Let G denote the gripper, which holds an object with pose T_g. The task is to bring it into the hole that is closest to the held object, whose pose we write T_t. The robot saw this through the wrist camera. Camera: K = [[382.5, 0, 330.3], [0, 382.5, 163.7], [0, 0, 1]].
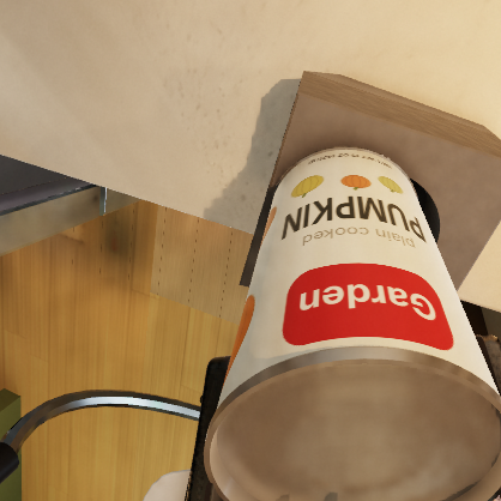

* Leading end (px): [344, 213]
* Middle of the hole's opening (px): [368, 232]
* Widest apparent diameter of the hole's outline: 143 px
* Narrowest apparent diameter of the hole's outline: 118 px
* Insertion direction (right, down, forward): [-0.01, -0.42, 0.91]
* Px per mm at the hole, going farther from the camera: 1.6
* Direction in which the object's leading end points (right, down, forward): [0.00, -0.42, 0.91]
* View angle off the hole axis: 36°
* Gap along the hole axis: 2.9 mm
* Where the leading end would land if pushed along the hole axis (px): [344, 210]
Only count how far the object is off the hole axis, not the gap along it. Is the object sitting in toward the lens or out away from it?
in
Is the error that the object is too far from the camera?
No
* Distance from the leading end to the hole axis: 19.0 mm
